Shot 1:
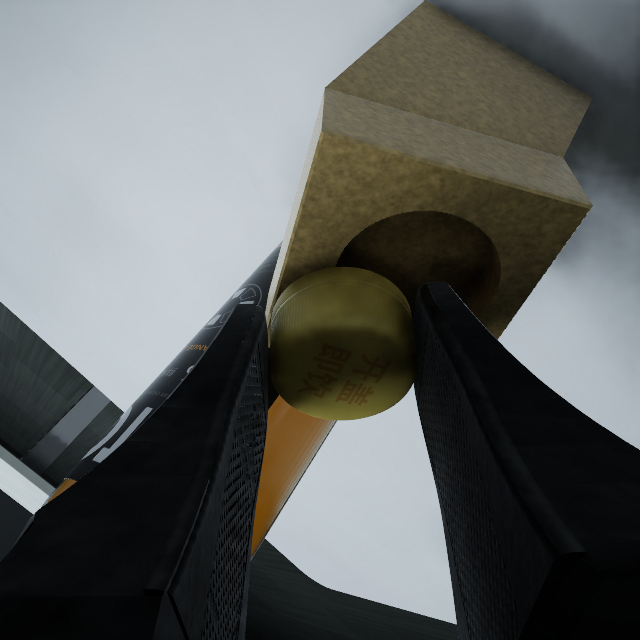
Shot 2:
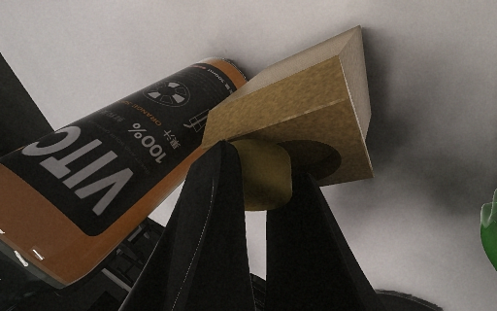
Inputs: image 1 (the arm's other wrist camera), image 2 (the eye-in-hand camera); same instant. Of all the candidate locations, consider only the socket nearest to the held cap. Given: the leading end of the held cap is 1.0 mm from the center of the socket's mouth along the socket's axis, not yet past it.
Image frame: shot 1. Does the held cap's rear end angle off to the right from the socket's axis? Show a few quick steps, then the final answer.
Leading end at [341, 322]
10 mm back along its center line: [342, 354]
If it were straight, that would be at [340, 355]
The difference has a component of 2.1 px to the right
At about 4.74 px/mm, that's 2.1 / 4.74 = 0.4 mm
Its rear end leans asin(0.4 / 10) = 2° that way, so its leading end points to the left
Answer: Yes
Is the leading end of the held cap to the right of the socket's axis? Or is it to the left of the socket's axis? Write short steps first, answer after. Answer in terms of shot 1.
Leading end at [341, 322], socket at [415, 282]
Gap along the axis ≈ 1.0 mm
Pushed straight in, it lands at [341, 319]
Its miss has a component of 76.6 px to the left
Scale that way ≈ 4.61 px/mm
Offset = 76.6 / 4.61 = 16.6 mm
Answer: Left
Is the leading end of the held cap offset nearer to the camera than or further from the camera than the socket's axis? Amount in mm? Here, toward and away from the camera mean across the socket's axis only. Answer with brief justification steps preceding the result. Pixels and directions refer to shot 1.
Shot 1: leading end at [341, 322], socket at [415, 282]
Shot 2: leading end at [251, 161], socket at [297, 165]
Let g be the gap along the axis, d the offset away from shot 1's camera, and s the offset to the right in shot 1
s ≈ -16.6 mm
In shot 1 it looks 6.4 mm out along the axis: 0.64 g + 0.77 d + 0.09 s = 6.4
In shot 2 it looks -18.1 mm across the axis (right is positive): -0.74 d + 0.67 s = -18.1
Solving: g = 1.0 mm, d = 9.4 mm
Answer: Further, 9.4 mm
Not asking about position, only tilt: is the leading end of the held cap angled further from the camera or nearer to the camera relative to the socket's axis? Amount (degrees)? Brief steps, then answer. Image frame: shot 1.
Leading end at [341, 322]
10 mm back along its center line: [342, 354]
If it were straight, that would be at [340, 355]
The difference has a component of 0.7 px nearer to the camera
At about 3.29 px/mm, that's 0.7 / 3.29 = 0.2 mm
Its rear end leans asin(0.2 / 10) = 1° that way, so its leading end points further from the camera
Answer: Further, 1°
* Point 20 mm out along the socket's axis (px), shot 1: [425, 351]
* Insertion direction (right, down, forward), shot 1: [0.04, -0.68, 0.73]
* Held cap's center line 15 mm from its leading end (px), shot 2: [251, 195]
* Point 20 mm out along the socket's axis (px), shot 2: [299, 211]
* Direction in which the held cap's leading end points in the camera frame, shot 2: [0.02, -0.84, 0.54]
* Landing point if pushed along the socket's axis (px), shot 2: [252, 159]
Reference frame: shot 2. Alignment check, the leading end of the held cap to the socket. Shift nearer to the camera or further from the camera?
Further
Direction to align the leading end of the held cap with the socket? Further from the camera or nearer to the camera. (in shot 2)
Further
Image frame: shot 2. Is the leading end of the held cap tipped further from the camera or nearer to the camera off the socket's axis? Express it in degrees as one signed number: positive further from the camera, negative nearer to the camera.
-1
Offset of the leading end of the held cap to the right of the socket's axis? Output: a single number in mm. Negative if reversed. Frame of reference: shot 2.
-18.7
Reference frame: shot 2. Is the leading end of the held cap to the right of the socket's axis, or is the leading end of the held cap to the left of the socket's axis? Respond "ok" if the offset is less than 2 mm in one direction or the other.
Left
